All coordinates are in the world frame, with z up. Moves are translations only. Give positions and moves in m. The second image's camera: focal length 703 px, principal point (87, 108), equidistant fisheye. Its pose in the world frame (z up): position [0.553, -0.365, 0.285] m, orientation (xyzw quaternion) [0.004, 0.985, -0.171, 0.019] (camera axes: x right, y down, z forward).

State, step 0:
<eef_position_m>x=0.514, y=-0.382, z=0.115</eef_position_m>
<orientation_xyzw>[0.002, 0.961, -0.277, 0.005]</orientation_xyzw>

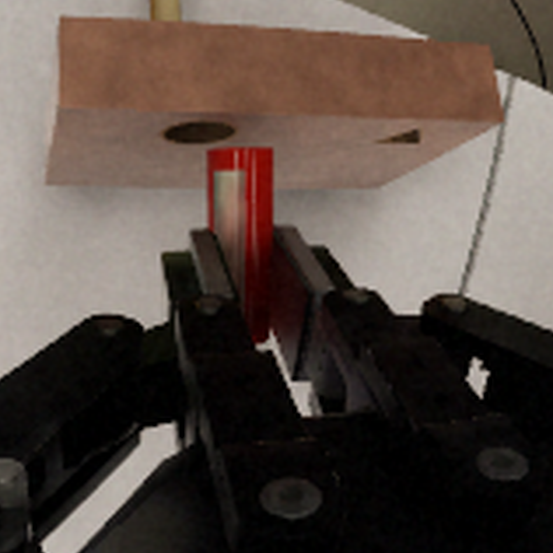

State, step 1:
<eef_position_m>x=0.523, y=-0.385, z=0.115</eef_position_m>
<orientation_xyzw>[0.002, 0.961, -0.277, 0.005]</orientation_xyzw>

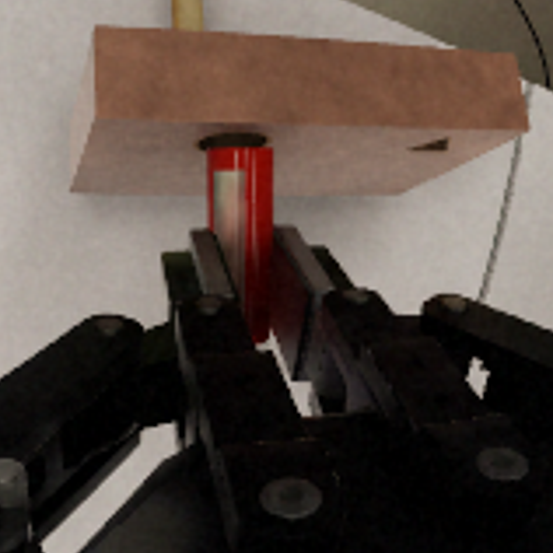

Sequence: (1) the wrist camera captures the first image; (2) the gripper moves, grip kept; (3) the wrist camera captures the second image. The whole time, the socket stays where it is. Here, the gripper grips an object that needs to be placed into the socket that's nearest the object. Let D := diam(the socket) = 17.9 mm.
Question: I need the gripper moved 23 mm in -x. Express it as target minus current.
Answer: x=-0.023, y=0.000, z=0.000
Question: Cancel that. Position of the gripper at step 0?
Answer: x=0.514, y=-0.382, z=0.115
